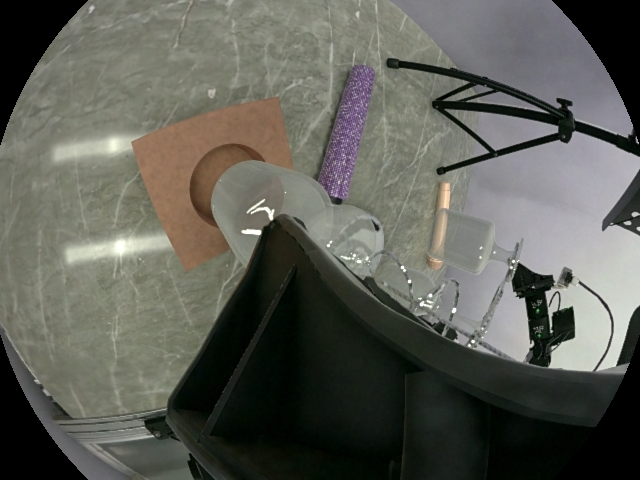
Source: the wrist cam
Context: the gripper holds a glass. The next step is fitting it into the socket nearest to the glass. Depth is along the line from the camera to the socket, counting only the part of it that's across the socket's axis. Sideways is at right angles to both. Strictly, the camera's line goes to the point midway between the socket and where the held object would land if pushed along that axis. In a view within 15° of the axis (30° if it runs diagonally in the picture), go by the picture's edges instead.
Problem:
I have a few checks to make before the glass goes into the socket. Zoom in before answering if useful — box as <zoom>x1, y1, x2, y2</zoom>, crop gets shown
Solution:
<zoom>170, 120, 350, 300</zoom>
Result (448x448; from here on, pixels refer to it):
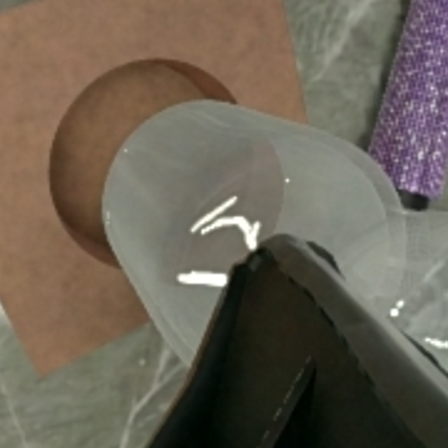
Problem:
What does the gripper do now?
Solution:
Swing the glass's rear end 3° up in the image, pivoting on its leading end. Shift the glass 2.5 mm up in the image and 18.5 mm toward the camera. Then guide it straight in.
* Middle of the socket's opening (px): (155, 167)
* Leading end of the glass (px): (200, 200)
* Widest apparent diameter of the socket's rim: 217 px
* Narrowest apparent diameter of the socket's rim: 200 px
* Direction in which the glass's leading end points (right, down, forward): [-0.57, -0.39, 0.72]
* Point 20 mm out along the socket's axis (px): (173, 176)
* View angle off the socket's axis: 18°
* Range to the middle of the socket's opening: 19.3 cm
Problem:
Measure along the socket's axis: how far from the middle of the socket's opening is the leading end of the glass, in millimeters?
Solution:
Unclear at this size: probably 0 to 9 mm. A closer look would settle it.
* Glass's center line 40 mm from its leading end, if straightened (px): (249, 227)
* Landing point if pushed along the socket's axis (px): (196, 198)
